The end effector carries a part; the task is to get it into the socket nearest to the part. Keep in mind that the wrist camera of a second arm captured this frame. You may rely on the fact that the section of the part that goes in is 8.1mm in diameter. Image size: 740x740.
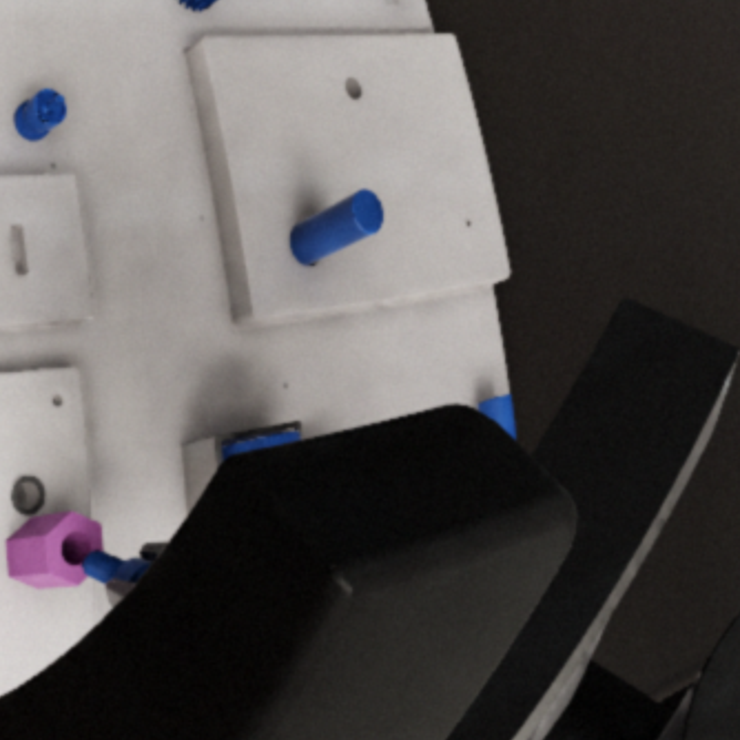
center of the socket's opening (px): (75, 548)
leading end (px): (93, 563)
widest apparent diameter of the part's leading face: 29 px
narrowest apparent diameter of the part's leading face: 21 px
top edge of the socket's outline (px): (75, 531)
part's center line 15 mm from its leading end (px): (120, 574)
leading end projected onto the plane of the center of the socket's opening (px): (88, 563)
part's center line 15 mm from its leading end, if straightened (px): (121, 560)
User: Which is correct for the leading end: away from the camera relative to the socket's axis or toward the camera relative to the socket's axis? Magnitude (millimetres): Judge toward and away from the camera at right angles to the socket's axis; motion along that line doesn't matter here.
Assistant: 4 mm away
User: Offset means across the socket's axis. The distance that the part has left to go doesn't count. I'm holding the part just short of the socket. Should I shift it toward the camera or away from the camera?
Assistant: I should shift it toward the camera.
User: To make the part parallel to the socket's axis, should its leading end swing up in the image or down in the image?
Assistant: down
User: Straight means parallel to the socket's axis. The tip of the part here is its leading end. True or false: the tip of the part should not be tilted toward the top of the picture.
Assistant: True
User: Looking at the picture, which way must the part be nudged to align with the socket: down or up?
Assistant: Up
